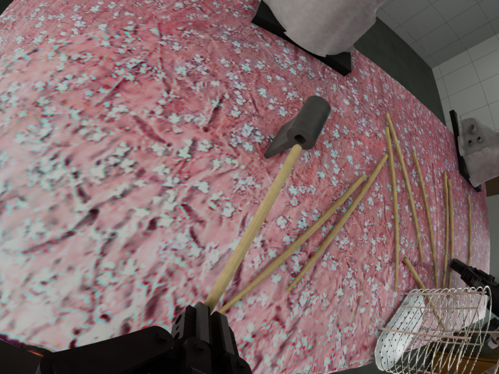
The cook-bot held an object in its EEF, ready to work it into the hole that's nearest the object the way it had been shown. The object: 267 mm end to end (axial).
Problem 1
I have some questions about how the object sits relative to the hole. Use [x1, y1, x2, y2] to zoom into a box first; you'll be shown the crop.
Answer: [250, 80, 350, 180]
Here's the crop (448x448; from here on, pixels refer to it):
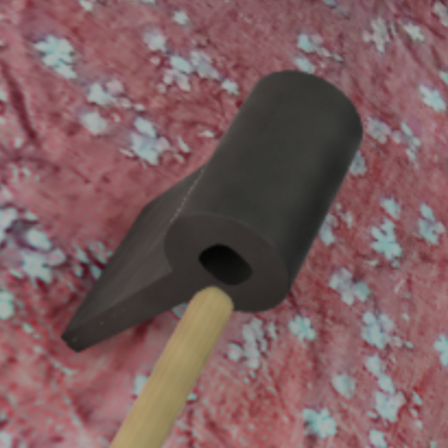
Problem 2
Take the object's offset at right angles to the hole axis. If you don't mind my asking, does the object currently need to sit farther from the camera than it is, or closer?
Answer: farther
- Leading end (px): (217, 295)
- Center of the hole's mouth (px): (225, 265)
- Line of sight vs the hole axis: 51°
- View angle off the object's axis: 53°
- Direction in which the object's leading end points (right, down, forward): [0.47, -0.78, 0.41]
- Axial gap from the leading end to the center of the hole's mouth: 18 mm
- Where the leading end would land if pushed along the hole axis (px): (253, 229)
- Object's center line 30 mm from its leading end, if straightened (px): (148, 422)
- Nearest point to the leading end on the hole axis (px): (190, 329)
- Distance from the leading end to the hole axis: 14 mm
